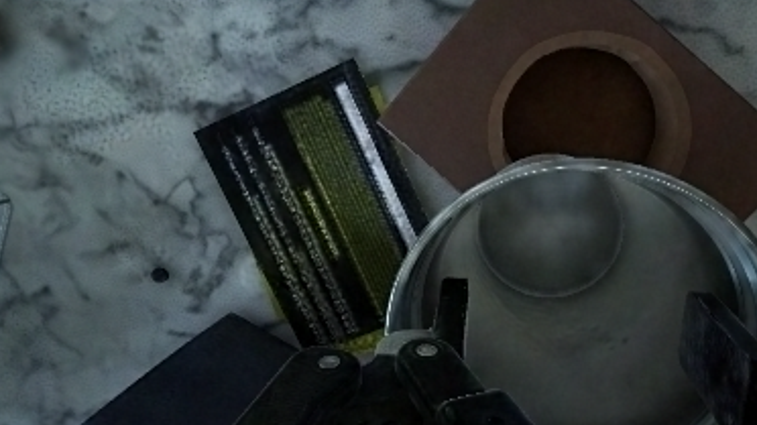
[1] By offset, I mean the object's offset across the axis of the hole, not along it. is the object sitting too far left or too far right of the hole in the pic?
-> too far left
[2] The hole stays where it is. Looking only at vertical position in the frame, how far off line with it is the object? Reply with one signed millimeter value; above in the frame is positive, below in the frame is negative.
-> -40.9 mm
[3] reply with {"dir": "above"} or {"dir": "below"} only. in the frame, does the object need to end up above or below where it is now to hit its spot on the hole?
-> {"dir": "above"}
